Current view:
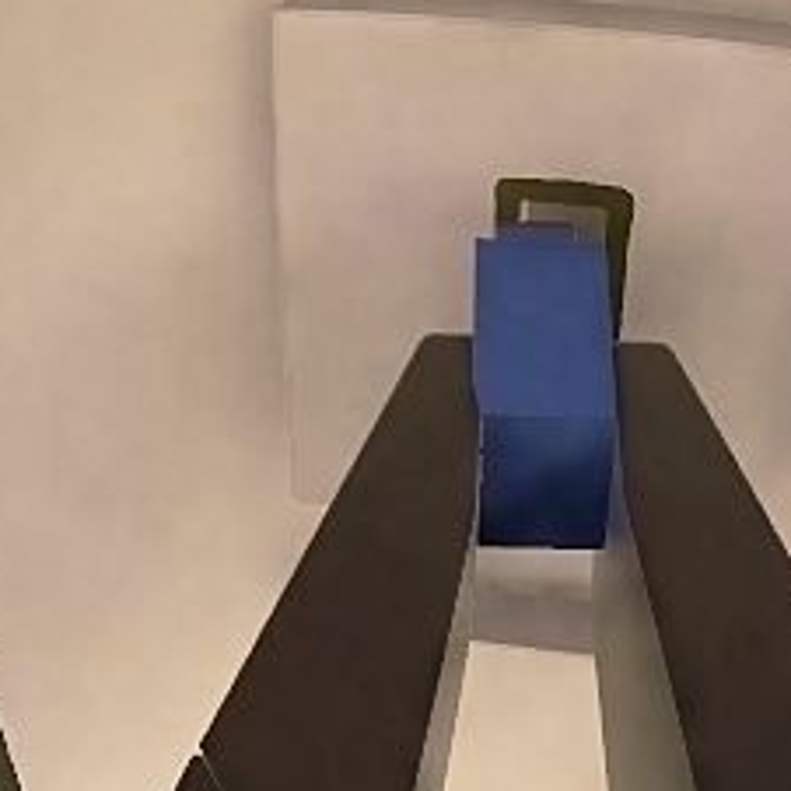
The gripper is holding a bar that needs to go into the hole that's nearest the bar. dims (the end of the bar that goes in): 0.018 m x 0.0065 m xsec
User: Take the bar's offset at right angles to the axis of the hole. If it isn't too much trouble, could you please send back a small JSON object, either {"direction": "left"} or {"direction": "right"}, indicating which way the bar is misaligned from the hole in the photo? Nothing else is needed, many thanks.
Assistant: {"direction": "left"}
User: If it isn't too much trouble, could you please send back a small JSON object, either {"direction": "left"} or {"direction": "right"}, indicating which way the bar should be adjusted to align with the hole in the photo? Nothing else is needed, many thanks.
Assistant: {"direction": "right"}
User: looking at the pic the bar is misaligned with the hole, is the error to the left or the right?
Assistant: to the left
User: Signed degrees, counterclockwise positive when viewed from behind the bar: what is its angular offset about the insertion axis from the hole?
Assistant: +3
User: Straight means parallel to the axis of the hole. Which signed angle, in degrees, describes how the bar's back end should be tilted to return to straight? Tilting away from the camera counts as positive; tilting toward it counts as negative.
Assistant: +7°
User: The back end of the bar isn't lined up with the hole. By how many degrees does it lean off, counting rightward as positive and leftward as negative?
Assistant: +6°
